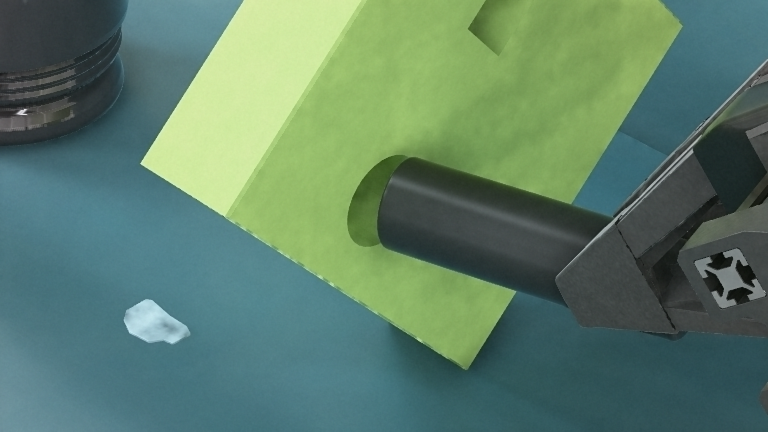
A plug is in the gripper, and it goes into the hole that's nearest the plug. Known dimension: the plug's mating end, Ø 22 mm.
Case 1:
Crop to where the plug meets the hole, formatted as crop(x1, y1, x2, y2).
crop(240, 72, 600, 432)
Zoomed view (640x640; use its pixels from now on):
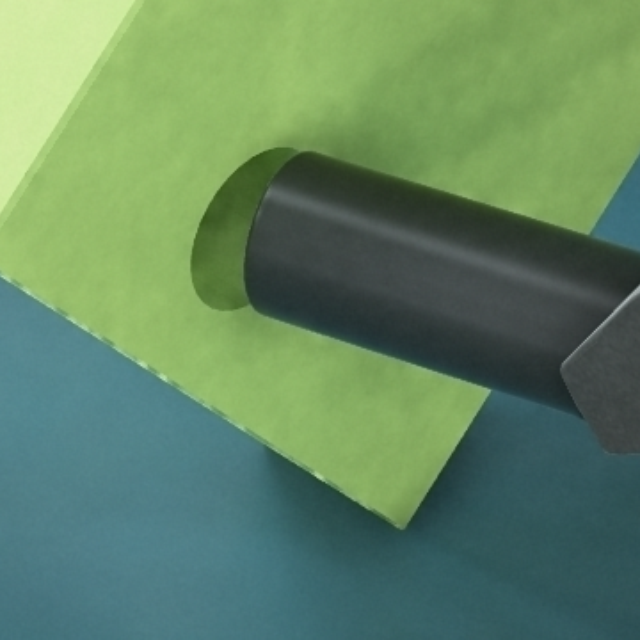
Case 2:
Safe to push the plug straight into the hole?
No. Tilt the plug's back end 12° down in the image and 10° towards the camera, pivoting on its leading end. Move the plug 1.6 mm down in the image and 1.9 mm away from the camera. Then slide it straight in.
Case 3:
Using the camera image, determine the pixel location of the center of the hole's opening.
(255, 229)
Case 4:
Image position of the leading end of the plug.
(283, 231)
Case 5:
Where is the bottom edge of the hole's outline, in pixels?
(209, 307)
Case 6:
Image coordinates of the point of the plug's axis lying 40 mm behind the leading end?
(564, 320)
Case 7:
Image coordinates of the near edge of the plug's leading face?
(252, 210)
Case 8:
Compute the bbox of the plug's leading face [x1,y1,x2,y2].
[240, 149, 325, 313]
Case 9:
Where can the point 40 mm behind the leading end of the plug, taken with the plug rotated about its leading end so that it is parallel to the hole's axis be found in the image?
(514, 367)
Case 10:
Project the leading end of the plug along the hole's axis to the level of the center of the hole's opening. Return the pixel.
(254, 214)
